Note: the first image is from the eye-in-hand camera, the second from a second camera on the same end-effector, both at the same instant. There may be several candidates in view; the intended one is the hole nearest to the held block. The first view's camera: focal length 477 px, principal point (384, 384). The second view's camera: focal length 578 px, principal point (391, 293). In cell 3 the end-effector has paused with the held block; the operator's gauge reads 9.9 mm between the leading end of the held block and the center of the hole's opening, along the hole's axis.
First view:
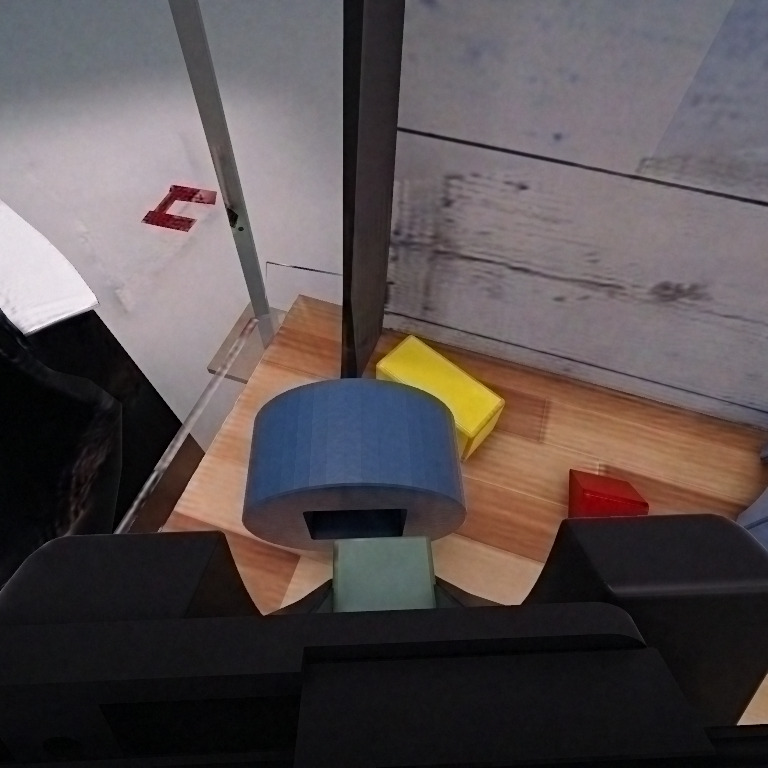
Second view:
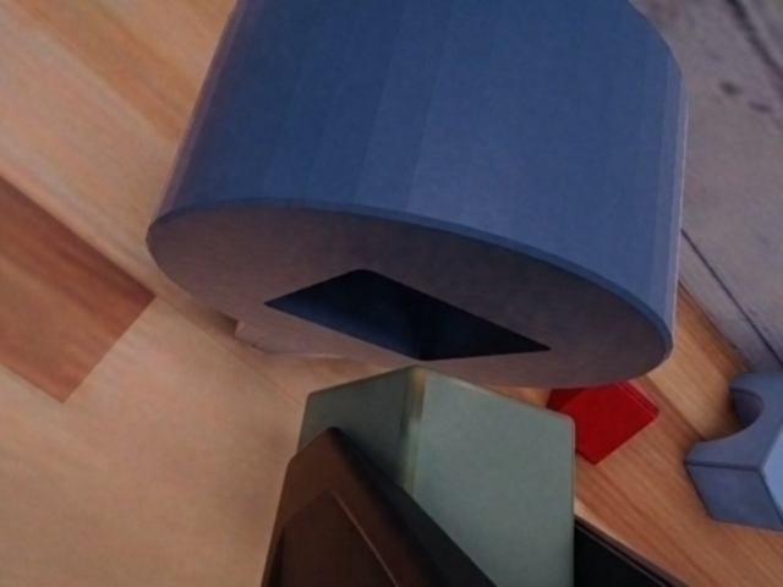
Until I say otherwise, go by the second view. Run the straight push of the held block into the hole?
No. Swing the held block's tail end 4 deg left and 5 deg farther from the camera, pivoting on its leading end. Move the held block 8 mm left and 3 mm closer to the camera. Then slide it straight in.
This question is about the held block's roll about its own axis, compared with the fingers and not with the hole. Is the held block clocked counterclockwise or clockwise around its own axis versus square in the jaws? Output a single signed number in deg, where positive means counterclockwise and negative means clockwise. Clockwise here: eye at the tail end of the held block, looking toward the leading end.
-1
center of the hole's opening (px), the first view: (356, 525)
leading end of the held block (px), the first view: (380, 553)
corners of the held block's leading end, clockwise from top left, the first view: (332, 537), (430, 534), (422, 566), (337, 570)
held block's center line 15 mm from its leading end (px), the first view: (382, 601)
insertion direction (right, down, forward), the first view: [-0.04, -0.84, 0.54]
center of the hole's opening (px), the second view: (399, 325)
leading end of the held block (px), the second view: (435, 402)
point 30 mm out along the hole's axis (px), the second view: (354, 531)
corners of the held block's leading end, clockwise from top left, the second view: (305, 389), (415, 358), (579, 416), (448, 430)
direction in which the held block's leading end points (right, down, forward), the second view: [0.14, -0.91, 0.40]
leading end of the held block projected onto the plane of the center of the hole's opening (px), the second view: (447, 340)
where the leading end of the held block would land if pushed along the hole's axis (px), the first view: (380, 523)
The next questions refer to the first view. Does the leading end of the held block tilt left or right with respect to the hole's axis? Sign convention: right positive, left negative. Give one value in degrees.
0
